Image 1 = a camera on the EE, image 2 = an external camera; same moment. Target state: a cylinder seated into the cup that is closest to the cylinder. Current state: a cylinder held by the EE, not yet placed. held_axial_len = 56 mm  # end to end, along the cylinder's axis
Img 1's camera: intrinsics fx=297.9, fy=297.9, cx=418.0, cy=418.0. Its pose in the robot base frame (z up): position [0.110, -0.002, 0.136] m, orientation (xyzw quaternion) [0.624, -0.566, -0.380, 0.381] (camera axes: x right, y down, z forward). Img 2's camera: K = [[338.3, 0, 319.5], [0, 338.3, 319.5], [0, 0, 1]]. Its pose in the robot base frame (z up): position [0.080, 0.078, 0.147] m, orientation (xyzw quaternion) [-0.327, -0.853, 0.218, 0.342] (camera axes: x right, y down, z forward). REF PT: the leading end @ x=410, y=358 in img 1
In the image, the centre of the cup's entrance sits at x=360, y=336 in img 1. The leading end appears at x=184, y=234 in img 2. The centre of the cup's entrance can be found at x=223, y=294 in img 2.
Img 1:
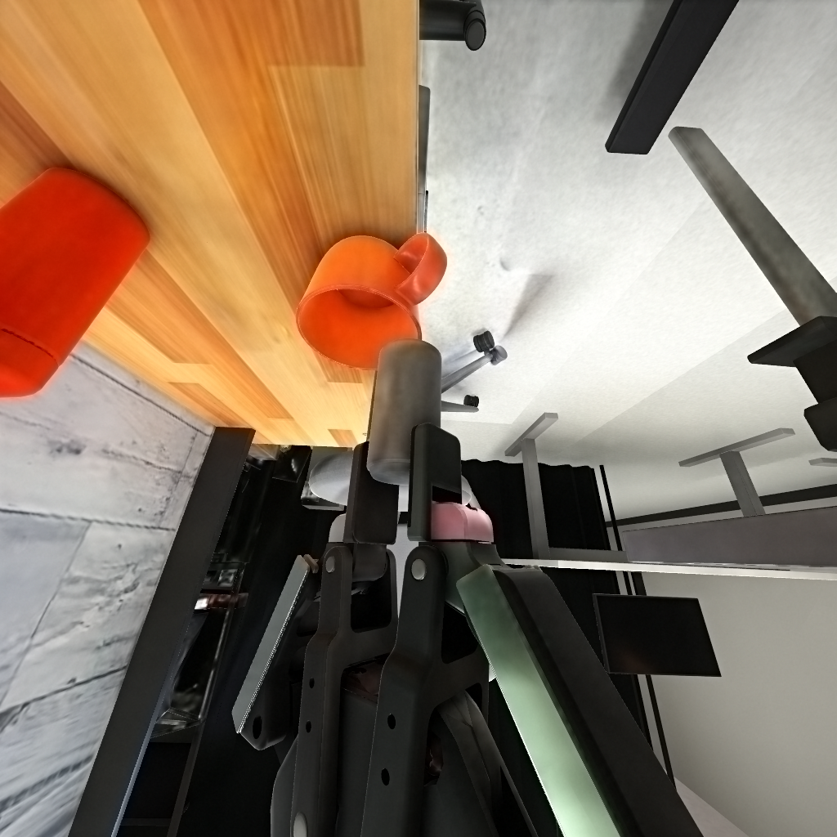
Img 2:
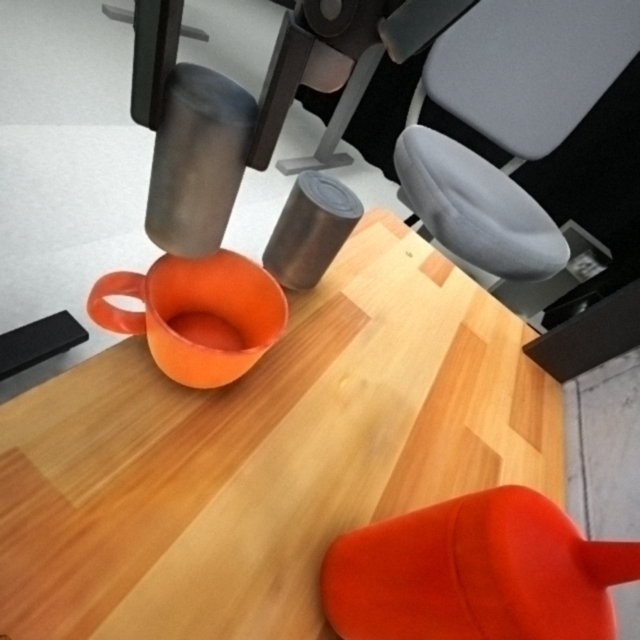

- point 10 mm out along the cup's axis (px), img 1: x=357, y=353
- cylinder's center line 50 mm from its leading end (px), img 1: x=403, y=465
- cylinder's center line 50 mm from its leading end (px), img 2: x=214, y=104
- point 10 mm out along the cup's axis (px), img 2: x=229, y=277
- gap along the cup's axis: 12 mm
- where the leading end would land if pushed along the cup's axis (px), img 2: x=179, y=257
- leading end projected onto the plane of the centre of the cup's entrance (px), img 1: x=412, y=336

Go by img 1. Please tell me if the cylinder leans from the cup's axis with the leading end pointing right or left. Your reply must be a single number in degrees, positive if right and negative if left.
0

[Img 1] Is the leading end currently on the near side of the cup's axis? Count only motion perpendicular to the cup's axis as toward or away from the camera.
yes

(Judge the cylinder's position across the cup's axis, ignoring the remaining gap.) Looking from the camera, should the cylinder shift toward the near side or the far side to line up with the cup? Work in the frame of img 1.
Far side

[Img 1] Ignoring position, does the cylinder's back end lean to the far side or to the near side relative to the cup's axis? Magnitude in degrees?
0°

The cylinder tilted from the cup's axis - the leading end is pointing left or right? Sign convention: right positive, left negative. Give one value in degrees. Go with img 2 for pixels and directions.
0

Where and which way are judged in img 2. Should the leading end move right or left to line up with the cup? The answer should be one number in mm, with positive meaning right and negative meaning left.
20

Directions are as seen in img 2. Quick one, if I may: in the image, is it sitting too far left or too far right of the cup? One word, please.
left
